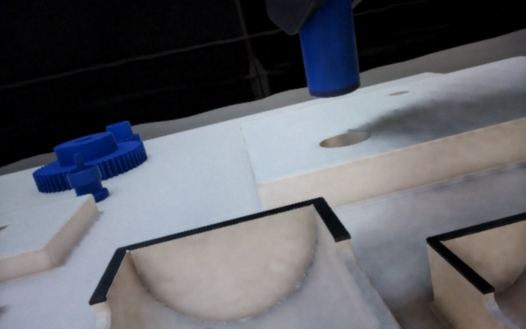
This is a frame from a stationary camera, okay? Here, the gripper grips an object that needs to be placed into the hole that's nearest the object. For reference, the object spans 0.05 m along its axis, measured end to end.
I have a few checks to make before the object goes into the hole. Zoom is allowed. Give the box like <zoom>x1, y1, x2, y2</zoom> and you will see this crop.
<zoom>210, 0, 470, 260</zoom>
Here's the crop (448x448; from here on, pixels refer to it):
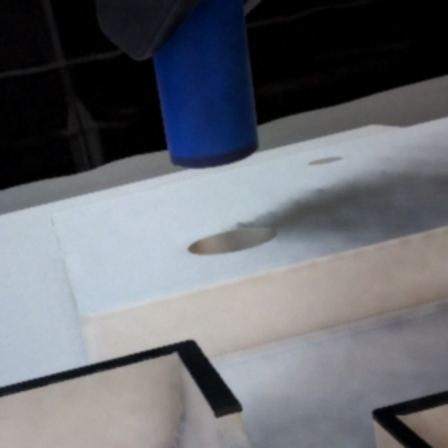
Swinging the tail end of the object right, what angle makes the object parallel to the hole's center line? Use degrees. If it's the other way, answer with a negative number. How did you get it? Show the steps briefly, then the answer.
Lower end at (214, 155)
20 mm back along its center line: (198, 43)
If it were straight, that would be at (194, 43)
The difference has a component of 4.2 px right
At about 5.88 px/mm, that's 4.2 / 5.88 = 0.7 mm
Its tail end leans asin(0.7 / 20) = 2° that way, so its lower end points left
So: -2
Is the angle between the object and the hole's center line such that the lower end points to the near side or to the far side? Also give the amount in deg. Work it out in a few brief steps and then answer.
If it were straight, the object would be seen about 82° from end-on
It's seen about 75° from end-on
Its tail end leans 82 - 75 = 7° to the near side, so its lower end points to the far side
So: far side, 7°
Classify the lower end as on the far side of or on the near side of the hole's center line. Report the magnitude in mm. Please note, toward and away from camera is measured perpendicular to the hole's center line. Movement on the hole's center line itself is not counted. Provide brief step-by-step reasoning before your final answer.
Lower end at (214, 155), hole at (231, 240)
Gap along the axis ≈ 17.0 mm
Pushed straight in, it lands at (230, 244)
Its miss has a component of 3.4 px to the near side
Scale that way ≈ 1.3 px/mm
Offset = 3.4 / 1.3 = 2.6 mm
So: near side, 2.6 mm
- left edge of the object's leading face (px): (170, 163)
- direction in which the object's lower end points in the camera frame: [0.20, 0.90, 0.39]
